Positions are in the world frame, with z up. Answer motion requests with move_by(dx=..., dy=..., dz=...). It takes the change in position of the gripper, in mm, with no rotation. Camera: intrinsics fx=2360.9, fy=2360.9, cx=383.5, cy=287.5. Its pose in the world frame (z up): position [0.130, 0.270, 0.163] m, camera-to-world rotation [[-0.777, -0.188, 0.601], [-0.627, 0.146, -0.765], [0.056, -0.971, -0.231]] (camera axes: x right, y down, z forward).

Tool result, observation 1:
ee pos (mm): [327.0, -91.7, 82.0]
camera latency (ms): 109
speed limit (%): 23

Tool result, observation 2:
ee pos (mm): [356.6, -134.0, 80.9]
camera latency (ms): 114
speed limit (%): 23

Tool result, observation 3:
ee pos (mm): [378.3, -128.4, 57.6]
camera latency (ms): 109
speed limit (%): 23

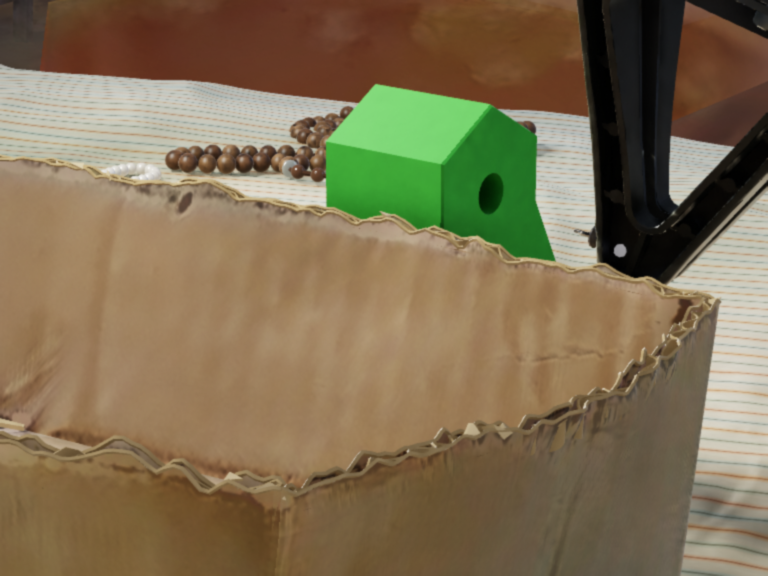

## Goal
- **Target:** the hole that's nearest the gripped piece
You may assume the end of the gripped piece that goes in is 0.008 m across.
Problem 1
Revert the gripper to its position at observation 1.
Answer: move_by(dx=-51.3, dy=36.7, dz=24.4)

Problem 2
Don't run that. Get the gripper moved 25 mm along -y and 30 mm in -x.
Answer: move_by(dx=-30.0, dy=-25.0, dz=0.0)

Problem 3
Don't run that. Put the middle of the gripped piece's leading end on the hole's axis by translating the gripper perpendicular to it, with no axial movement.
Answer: move_by(dx=0.0, dy=-7.5, dz=2.3)
